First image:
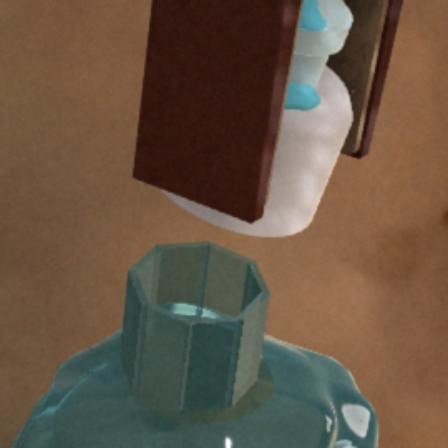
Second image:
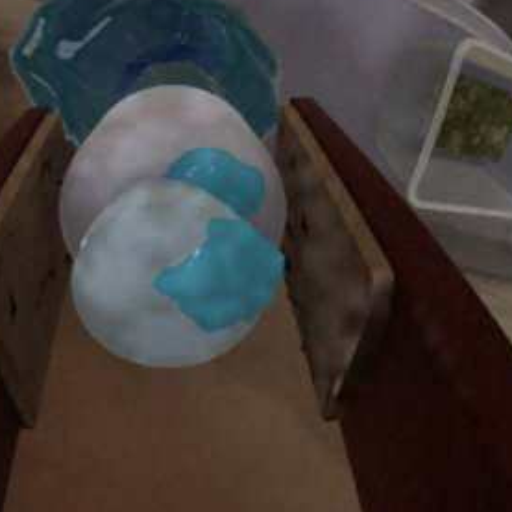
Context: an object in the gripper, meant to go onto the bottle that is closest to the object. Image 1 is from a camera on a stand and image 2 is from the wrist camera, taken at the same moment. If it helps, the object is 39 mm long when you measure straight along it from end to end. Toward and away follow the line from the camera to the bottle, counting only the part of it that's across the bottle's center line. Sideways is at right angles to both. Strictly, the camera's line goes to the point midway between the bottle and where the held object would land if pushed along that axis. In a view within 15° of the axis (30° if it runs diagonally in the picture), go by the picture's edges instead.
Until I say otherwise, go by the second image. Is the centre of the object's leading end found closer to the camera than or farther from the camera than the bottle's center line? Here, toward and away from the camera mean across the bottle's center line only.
closer
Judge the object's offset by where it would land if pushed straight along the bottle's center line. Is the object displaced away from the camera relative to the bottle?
No
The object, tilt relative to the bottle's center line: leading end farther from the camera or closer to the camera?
farther
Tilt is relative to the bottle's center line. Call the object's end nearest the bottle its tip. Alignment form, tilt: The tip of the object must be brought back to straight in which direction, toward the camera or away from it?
The tip must be brought back 12° toward the camera.
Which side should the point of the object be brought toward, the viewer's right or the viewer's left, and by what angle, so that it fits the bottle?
The viewer's left, 6°
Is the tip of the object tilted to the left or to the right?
The tip is tilted to the right.
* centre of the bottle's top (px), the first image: (199,281)
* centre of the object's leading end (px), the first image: (231,184)
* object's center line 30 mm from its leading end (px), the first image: (289,38)
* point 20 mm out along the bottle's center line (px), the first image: (210,189)
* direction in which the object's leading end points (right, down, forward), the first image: [-0.35, 0.77, 0.54]
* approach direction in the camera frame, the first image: [-0.13, 0.76, 0.63]
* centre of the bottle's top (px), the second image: (189,136)
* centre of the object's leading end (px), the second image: (172,174)
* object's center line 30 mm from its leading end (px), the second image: (172,252)
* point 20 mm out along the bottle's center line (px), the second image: (214,178)
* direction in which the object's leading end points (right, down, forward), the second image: [-0.02, -0.36, 0.93]
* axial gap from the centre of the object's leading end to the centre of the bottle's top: 18 mm
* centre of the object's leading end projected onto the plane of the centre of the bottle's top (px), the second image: (157,138)
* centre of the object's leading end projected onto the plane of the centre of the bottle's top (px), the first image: (220,265)
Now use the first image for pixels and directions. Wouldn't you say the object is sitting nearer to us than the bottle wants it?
No
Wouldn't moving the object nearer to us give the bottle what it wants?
Yes
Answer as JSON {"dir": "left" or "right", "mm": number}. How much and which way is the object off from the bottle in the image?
{"dir": "right", "mm": 3}
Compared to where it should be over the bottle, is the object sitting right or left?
right
